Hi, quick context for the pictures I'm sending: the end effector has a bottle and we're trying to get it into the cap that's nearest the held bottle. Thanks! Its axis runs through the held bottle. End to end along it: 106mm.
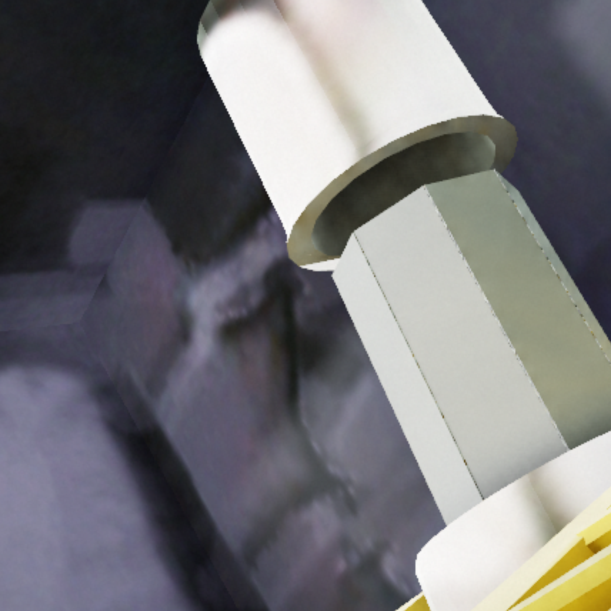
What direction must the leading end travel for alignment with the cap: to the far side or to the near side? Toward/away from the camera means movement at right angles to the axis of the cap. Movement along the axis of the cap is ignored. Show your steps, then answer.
Leading end at (426, 231), cap at (405, 196)
Gap along the axis ≈ 5.5 mm
Pushed straight in, it lands at (396, 179)
Its miss has a component of 19.6 px to the near side
Scale that way ≈ 4.4 px/mm
Offset = 19.6 / 4.4 = 4.5 mm
Answer: Far side
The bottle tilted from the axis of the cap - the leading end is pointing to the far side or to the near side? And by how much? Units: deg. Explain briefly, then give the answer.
Leading end at (426, 231)
20 mm back along its center line: (545, 454)
If it were straight, that would be at (553, 453)
The difference has a component of 1.8 px to the near side
At about 1.63 px/mm, that's 1.8 / 1.63 = 1.1 mm
Its back end leans asin(1.1 / 20) = 3° that way, so its leading end points to the far side
Answer: 3 degrees to the far side
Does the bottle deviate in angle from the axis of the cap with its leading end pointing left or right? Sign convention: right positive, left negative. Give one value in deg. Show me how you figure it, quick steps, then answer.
Leading end at (426, 231)
20 mm back along its center line: (545, 454)
If it were straight, that would be at (553, 453)
The difference has a component of 7.0 px left
At about 13.52 px/mm, that's 7.0 / 13.52 = 0.5 mm
Its back end leans asin(0.5 / 20) = 1° that way, so its leading end points right
Answer: 1
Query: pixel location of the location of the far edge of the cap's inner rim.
(423, 228)
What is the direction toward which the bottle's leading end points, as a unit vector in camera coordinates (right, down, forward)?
[-0.41, -0.74, 0.53]
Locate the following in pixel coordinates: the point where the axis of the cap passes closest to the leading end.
(434, 247)
